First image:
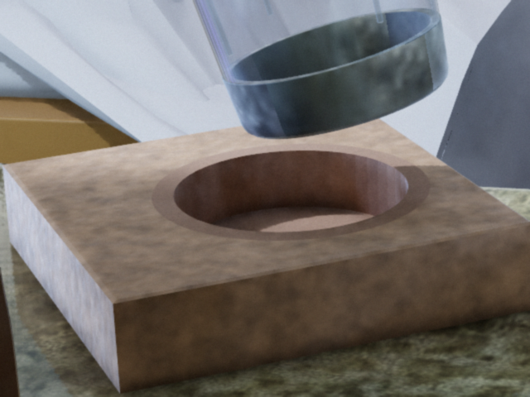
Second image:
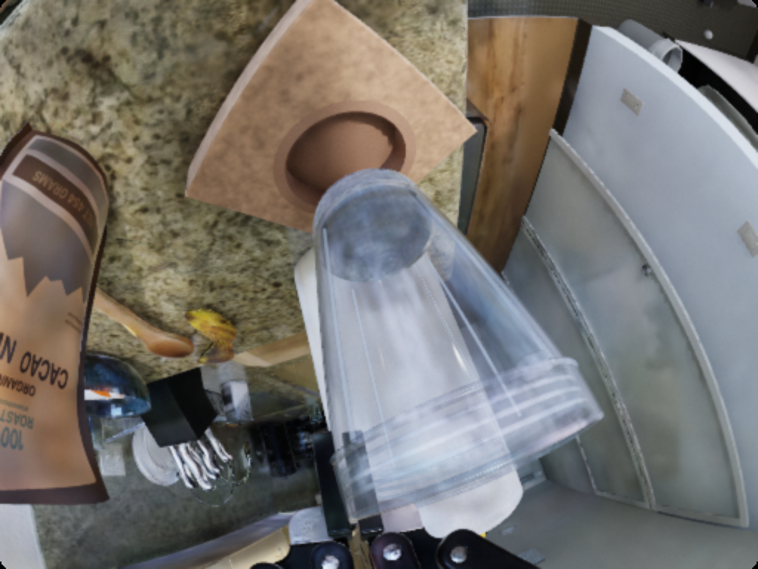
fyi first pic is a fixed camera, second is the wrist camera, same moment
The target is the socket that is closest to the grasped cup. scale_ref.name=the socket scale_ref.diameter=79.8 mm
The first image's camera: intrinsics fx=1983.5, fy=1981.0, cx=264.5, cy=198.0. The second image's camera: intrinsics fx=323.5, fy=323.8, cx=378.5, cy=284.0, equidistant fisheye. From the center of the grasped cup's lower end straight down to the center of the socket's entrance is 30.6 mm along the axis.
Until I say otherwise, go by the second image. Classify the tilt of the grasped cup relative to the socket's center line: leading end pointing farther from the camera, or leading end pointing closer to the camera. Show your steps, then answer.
If it were straight, the grasped cup would be seen about 51° from end-on
It's seen about 38° from end-on
Its back end leans 51 - 38 = 13° closer to the camera, so its leading end points farther from the camera
Final answer: Farther
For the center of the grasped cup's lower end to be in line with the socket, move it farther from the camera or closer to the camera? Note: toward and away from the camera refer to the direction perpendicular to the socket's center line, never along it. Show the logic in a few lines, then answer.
The second image: leading end at (369, 217), socket at (347, 165)
The first image: leading end at (347, 103), socket at (290, 189)
Let g be the gap along the axis, d the offset away from the second image's camera, and s the offset to the right in the second image
s ≈ 0.7 mm
In the second image it looks 35.5 mm out along the axis: 0.66 g + 0.75 d = 35.5
In the first image it looks 27.5 mm out along the axis: 0.94 g - 0.07 d + 0.34 s = 27.5
Solving: g = 30.5 mm, d = 20.5 mm
Final answer: Closer
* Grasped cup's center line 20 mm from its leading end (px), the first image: (331, 47)
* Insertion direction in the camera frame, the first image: [0.05, 0.94, 0.35]
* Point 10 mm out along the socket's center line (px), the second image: (351, 174)
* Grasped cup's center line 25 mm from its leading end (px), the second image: (379, 241)
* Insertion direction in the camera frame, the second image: [-0.30, -0.84, 0.45]
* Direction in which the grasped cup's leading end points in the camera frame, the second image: [-0.27, -0.71, 0.65]
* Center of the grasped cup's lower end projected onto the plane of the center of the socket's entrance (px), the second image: (356, 185)
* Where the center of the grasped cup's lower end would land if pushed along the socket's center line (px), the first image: (350, 189)
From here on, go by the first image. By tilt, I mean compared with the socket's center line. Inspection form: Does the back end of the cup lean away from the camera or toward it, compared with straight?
The back end leans 4° away from the camera.
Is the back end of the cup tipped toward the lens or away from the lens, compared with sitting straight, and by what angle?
Away from the lens, 4°
